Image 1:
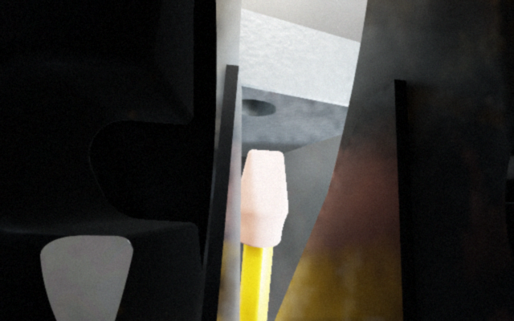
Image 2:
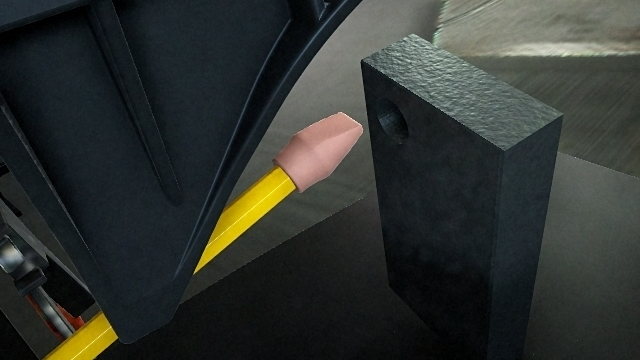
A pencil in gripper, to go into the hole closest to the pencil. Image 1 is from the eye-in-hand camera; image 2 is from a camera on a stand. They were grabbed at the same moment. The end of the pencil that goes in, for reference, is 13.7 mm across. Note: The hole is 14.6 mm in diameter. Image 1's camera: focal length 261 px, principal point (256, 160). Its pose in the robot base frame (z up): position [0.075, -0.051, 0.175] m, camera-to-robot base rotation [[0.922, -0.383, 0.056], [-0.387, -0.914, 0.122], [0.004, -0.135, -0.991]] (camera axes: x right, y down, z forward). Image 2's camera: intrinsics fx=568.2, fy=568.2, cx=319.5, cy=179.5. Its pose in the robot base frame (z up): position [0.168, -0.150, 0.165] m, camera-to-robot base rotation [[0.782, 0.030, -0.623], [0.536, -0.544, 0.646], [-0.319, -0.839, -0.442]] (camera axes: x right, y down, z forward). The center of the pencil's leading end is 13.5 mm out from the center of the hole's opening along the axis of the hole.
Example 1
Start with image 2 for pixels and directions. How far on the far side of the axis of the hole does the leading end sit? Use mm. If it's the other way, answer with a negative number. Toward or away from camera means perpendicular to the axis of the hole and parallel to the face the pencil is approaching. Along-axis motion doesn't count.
-8
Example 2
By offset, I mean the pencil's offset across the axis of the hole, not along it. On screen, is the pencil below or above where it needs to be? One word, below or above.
above
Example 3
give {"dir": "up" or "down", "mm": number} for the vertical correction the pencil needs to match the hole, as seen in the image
{"dir": "down", "mm": 5}
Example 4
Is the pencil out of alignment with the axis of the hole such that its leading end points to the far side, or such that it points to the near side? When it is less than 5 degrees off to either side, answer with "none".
near side
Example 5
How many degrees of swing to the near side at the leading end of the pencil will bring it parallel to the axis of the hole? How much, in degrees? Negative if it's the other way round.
-6
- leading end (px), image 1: (266, 150)
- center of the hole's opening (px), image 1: (251, 108)
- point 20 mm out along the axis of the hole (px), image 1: (247, 177)
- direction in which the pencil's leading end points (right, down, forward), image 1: [0.08, -0.99, -0.08]
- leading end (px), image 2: (353, 120)
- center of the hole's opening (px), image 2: (391, 120)
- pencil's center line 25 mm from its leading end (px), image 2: (280, 181)
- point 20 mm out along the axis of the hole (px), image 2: (333, 153)
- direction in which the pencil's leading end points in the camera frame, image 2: [0.75, -0.64, 0.19]
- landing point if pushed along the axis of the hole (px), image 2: (394, 98)
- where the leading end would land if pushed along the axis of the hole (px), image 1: (269, 99)
